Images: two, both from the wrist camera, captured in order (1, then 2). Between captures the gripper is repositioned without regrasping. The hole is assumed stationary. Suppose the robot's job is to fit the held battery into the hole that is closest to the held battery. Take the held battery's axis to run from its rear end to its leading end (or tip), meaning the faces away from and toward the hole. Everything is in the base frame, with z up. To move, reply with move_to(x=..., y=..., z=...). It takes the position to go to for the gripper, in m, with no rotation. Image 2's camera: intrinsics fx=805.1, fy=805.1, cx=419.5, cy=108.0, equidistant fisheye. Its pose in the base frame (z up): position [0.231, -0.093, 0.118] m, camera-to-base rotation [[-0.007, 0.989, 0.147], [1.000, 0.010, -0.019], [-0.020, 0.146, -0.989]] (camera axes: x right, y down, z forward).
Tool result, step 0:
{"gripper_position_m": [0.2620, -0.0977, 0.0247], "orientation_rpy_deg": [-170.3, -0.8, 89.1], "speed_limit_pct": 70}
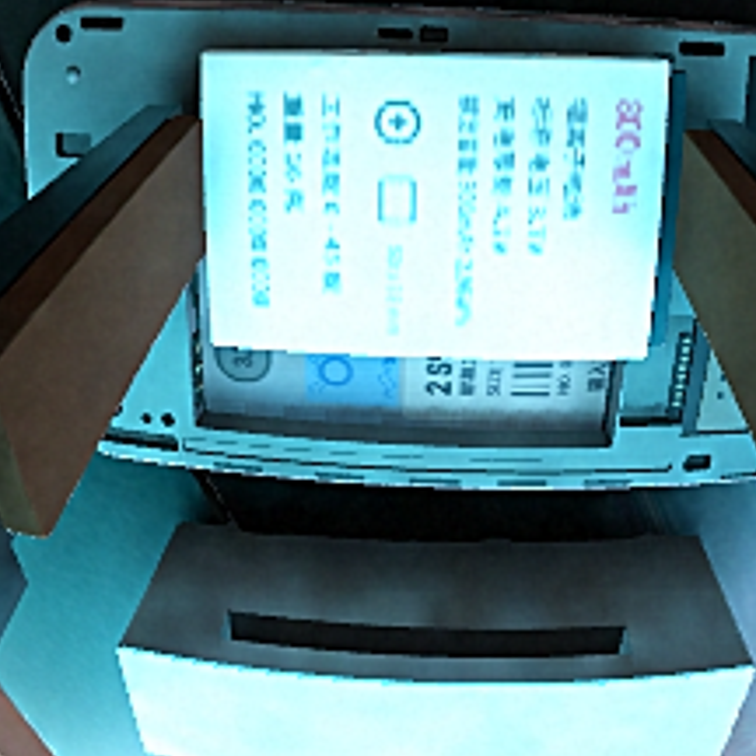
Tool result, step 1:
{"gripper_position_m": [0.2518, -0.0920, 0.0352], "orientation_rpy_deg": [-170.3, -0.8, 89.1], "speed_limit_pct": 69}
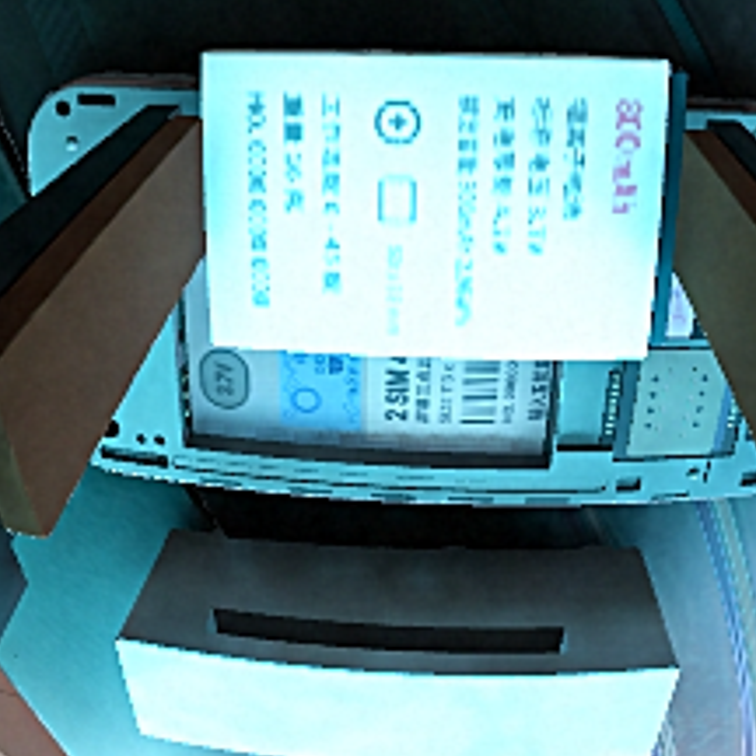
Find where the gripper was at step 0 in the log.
[0.2620, -0.0977, 0.0247]
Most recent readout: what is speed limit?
69%
